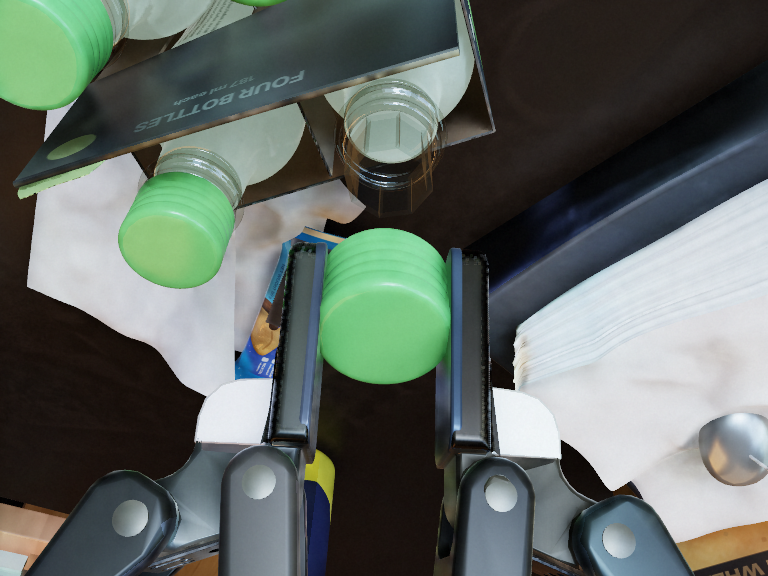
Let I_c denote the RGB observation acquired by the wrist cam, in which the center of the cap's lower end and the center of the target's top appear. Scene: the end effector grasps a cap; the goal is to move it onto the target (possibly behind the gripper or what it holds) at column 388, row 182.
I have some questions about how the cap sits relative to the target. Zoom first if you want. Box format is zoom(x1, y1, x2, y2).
zoom(180, 60, 550, 430)
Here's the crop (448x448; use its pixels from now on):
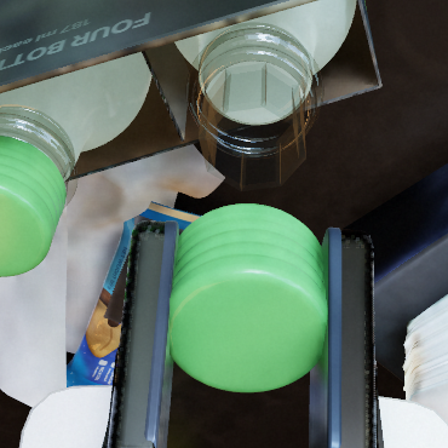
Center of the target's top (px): (252, 147)
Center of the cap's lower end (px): (247, 265)
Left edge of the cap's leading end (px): (169, 262)
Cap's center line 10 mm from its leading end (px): (246, 304)
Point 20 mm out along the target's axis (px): (249, 213)
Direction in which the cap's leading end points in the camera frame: [0.01, -0.62, 0.78]
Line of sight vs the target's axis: 33°
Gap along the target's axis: 28.1 mm
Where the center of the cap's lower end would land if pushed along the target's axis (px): (251, 168)
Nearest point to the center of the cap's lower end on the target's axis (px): (247, 243)
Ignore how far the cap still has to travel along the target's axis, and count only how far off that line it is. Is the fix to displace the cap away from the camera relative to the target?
No
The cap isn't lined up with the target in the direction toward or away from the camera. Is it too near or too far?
Too far
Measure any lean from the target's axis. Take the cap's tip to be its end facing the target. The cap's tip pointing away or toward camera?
away
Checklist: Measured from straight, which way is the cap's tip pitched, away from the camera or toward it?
The tip is pitched 3° away from the camera.
